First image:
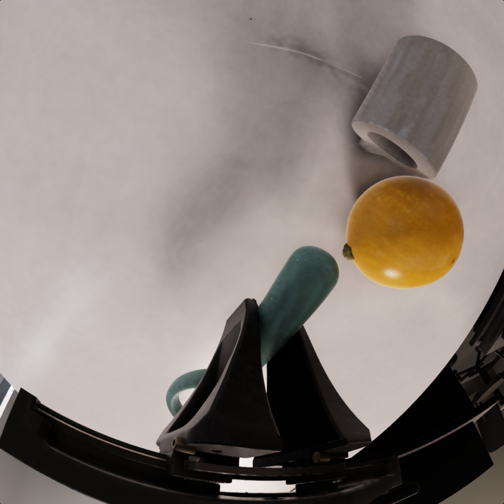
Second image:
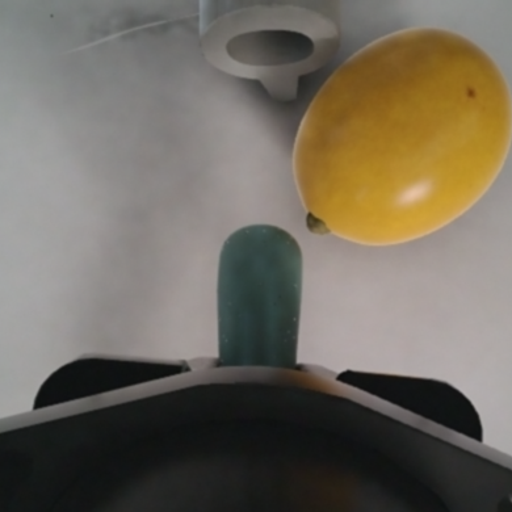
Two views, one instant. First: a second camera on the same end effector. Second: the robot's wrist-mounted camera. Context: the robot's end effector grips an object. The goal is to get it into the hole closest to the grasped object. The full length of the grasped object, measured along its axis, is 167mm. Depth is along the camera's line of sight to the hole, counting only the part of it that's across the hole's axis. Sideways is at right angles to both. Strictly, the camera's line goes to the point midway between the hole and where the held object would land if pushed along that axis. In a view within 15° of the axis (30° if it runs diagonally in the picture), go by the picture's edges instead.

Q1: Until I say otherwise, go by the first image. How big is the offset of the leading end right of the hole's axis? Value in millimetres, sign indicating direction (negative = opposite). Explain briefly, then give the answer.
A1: Leading end at (327, 252), hole at (393, 150)
Gap along the axis ≈ 51.5 mm
Pushed straight in, it lands at (393, 148)
Its miss has a component of 1.2 px left
Scale that way ≈ 2.48 px/mm
Offset = 1.2 / 2.48 = 0.5 mm
So: -0.5
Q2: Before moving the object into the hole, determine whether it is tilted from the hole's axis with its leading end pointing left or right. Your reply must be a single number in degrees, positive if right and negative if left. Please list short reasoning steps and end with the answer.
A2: Leading end at (327, 252)
30 mm back along its center line: (287, 304)
If it were straight, that would be at (289, 303)
The difference has a component of 1.4 px left
At about 2.14 px/mm, that's 1.4 / 2.14 = 0.7 mm
Its rear end leans asin(0.7 / 30) = 1° that way, so its leading end points right
So: 1
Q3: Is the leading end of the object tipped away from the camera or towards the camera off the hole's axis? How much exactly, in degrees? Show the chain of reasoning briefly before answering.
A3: If it were straight, the object would be seen about 104° from end-on
It's seen about 99° from end-on
Its rear end leans 104 - 99 = 5° towards the camera, so its leading end points away from the camera
So: Away, 5°
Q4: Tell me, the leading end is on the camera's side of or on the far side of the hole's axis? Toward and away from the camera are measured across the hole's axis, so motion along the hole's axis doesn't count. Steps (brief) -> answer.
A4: The first image: leading end at (327, 252), hole at (393, 150)
The second image: leading end at (263, 225), hole at (270, 48)
Let g be the gap along the axis, d the offset away from the first image's camera, and s the offset to the right in the first image
s ≈ -0.5 mm
In the first image it looks 49.2 mm out along the axis: 0.97 g + 0.24 d = 49.2
In the second image it looks -2.0 mm across the axis (right is positive): 0.51 d + 0.86 s = -2.0
Solving: g = 51.5 mm, d = -3.1 mm
So: Camera's side
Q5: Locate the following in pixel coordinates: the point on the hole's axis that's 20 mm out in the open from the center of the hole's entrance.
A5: (369, 190)
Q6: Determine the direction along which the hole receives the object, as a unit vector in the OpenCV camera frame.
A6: [0.46, -0.79, -0.40]
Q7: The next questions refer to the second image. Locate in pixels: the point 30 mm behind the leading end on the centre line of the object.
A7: (256, 328)
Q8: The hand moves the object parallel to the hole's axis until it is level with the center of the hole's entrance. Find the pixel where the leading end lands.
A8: (263, 44)
